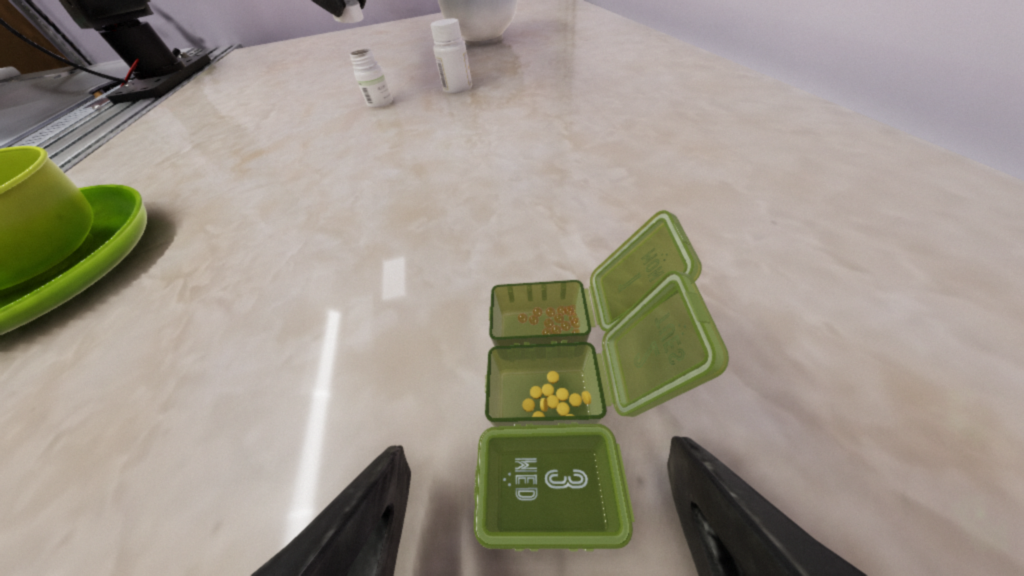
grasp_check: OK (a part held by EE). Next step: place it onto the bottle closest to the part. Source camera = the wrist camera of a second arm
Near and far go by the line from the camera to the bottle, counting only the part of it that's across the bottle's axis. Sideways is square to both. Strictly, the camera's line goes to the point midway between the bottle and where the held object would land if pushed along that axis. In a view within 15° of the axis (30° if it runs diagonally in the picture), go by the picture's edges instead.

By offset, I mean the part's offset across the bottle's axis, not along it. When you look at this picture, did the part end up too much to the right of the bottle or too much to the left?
right
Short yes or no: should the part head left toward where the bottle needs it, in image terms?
Yes
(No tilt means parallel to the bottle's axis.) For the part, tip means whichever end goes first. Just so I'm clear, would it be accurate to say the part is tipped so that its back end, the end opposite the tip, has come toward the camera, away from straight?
Yes
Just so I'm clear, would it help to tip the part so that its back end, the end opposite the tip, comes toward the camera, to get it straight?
No
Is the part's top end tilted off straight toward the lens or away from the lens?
Toward the lens, 8 degrees.
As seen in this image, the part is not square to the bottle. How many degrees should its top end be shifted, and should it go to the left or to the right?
6 degrees, to the left
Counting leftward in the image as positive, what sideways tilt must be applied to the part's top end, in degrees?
6°
